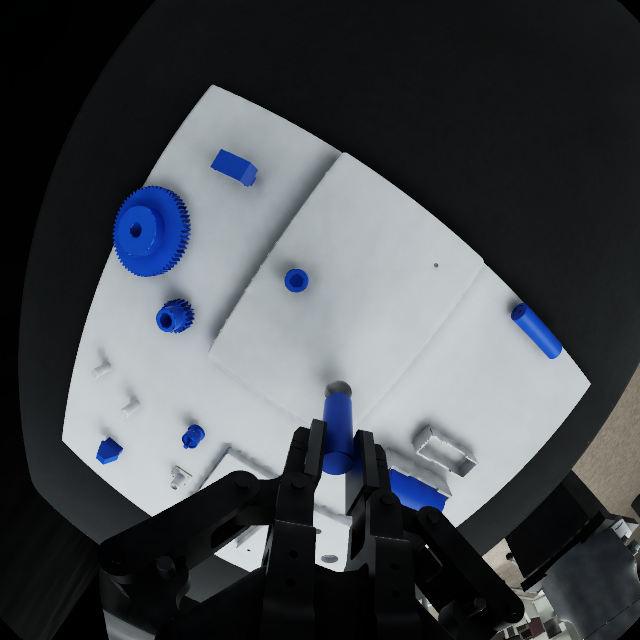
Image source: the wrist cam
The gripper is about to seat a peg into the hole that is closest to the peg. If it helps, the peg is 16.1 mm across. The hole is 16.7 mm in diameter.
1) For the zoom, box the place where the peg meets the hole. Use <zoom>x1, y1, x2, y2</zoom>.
<zoom>280, 370, 410, 500</zoom>
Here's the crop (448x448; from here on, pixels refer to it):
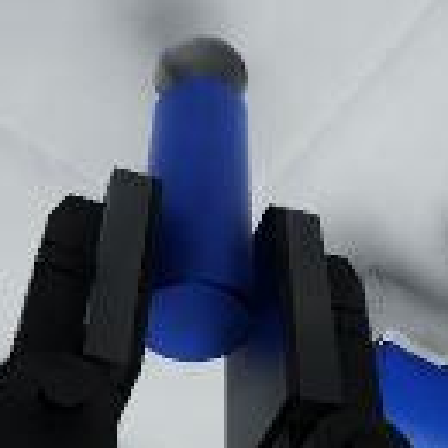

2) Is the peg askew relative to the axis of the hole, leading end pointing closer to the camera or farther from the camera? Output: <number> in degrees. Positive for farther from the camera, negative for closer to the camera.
-6

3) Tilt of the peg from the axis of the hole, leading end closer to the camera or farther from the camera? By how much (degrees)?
Closer, 6 degrees

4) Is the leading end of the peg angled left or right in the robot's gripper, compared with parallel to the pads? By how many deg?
0 degrees

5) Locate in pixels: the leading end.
x=200, y=115

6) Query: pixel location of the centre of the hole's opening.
x=200, y=79

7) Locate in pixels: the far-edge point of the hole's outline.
x=199, y=120

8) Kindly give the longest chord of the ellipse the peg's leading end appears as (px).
96 px

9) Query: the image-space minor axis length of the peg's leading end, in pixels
78 px

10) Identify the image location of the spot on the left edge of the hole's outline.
x=153, y=78

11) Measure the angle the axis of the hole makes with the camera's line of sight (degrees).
26 degrees

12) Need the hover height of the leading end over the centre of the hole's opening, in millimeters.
13.5 mm

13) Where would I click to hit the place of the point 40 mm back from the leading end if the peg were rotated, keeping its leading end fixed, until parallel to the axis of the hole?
x=197, y=254

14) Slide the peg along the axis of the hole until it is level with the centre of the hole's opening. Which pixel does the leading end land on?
x=200, y=80

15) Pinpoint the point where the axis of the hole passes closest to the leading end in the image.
x=199, y=114

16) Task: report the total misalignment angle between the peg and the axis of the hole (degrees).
6 degrees
